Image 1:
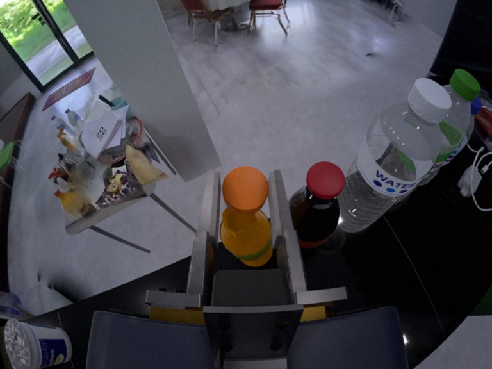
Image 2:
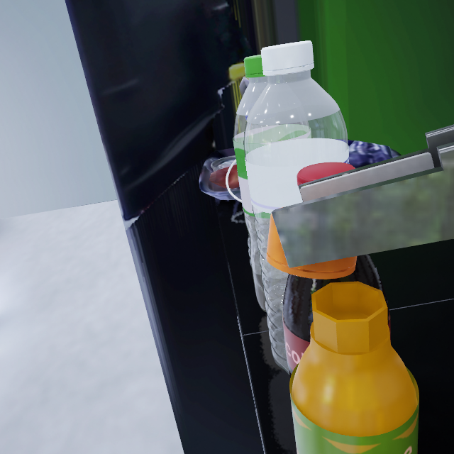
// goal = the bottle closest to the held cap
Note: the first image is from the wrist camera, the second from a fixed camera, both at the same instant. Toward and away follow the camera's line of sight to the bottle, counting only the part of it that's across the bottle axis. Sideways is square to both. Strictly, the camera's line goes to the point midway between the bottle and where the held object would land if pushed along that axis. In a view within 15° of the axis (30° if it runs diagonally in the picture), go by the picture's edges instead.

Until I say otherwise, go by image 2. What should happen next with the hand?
Tilt the held cap's top 10.3° left and 8.3° closer to the camera, pivoting on its bottom. Shift the held cap 12.5 mm right and 8.8 mm closer to the camera. Then push it straight on.
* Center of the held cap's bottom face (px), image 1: (244, 194)
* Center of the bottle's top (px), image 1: (238, 216)
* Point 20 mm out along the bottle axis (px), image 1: (233, 207)
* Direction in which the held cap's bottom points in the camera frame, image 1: [-0.04, 0.30, 0.95]
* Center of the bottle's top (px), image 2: (347, 300)
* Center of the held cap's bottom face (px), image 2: (309, 262)
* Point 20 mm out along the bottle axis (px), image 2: (345, 250)
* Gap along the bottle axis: 11.3 mm
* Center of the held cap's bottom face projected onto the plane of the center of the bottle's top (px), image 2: (312, 288)
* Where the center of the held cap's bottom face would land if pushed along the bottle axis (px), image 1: (246, 200)

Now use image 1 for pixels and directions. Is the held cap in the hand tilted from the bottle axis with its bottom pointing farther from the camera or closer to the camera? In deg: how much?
Farther, 11.8°

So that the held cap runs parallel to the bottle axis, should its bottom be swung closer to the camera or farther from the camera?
Closer

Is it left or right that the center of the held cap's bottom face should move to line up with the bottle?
Left
